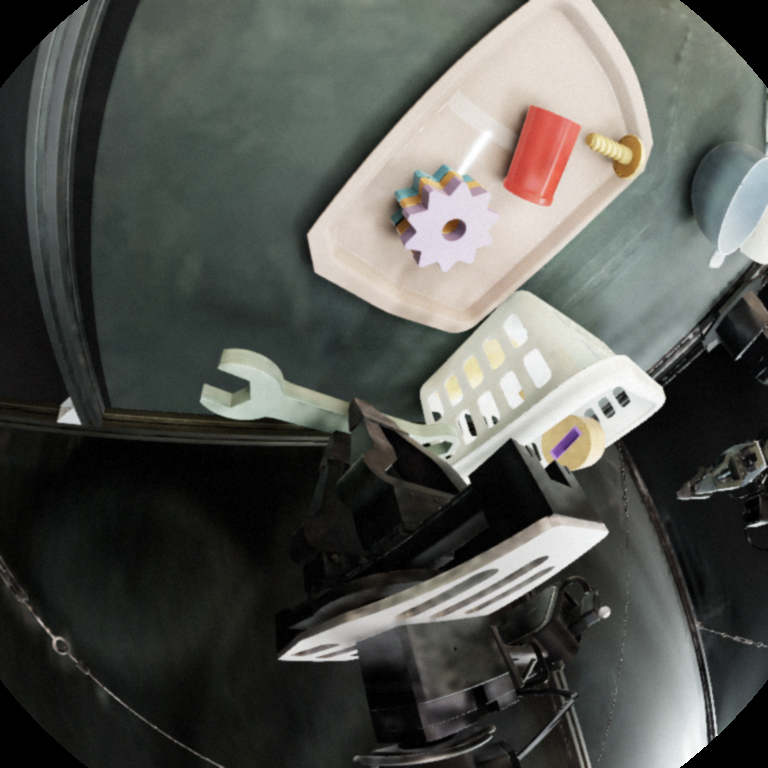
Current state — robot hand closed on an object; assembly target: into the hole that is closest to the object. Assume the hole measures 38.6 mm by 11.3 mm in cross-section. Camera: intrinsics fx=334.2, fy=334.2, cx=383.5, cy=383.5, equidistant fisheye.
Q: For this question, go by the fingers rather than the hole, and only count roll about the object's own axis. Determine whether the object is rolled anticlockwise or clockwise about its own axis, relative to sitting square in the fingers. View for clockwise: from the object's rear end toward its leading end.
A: clockwise
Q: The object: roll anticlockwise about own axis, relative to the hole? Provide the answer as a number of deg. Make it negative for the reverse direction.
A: -13
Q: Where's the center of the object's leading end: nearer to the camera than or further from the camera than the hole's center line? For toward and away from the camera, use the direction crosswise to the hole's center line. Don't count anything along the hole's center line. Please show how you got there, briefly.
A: Leading end at (449,448), hole at (565,443)
Gap along the axis ≈ 193.8 mm
Pushed straight in, it lands at (561,442)
Its miss has a component of 3.5 px further from the camera
Scale that way ≈ 0.77 px/mm
Offset = 3.5 / 0.77 = 4.5 mm
Final answer: further
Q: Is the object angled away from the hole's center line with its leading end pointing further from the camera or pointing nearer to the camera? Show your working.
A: Leading end at (449,448)
50 mm back along its center line: (395,433)
If it were straight, that would be at (392,449)
The difference has a component of 2.2 px nearer to the camera
At about 1.0 px/mm, that's 2.2 / 1.0 = 2.2 mm
Its rear end leans asin(2.2 / 50) = 3° that way, so its leading end points further from the camera
Final answer: further
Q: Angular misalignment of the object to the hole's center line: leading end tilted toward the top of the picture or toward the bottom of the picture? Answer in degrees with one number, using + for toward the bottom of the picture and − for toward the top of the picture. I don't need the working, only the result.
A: 11
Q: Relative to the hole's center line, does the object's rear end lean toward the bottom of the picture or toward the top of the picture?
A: up
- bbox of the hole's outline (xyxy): [551, 427, 579, 458]
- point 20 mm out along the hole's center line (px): (558,443)
